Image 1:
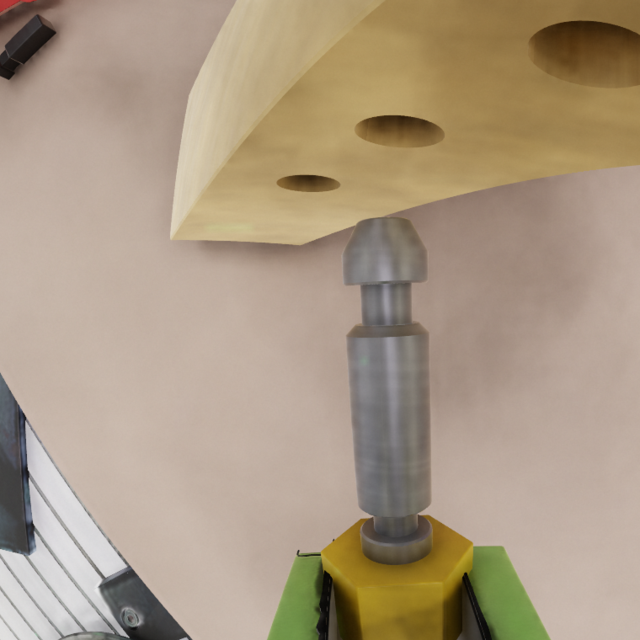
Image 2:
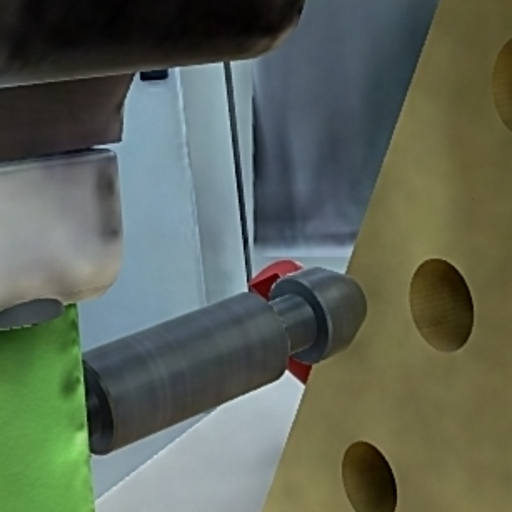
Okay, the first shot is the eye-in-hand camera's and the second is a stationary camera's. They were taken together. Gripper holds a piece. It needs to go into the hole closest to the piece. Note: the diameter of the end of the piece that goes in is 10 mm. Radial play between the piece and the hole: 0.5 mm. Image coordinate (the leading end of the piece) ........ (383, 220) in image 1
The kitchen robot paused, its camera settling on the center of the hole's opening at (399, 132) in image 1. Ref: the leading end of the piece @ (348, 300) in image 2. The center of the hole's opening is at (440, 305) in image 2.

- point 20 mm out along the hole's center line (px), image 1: (385, 280)
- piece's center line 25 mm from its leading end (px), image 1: (391, 421)
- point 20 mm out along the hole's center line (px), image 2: (302, 338)
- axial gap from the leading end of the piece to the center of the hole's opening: 12.9 mm
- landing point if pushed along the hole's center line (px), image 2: (435, 280)
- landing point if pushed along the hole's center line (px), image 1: (393, 123)
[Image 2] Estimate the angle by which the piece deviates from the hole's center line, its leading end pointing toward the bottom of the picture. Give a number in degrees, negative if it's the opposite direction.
-7
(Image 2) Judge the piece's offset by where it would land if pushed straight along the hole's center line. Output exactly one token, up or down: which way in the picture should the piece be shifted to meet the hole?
down
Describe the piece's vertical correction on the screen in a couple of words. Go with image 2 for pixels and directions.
Move it down
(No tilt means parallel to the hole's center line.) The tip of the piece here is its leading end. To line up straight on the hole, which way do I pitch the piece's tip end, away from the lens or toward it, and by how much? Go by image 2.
Toward the lens, 5°
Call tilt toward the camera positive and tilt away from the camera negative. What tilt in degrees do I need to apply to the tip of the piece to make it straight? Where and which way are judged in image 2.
+5°
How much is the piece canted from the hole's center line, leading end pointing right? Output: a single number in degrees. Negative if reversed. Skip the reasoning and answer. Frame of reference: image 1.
-6
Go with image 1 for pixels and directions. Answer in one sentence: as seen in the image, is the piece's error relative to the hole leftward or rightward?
Its error is leftward.
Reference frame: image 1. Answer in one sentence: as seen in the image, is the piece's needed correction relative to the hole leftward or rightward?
Its needed correction is rightward.
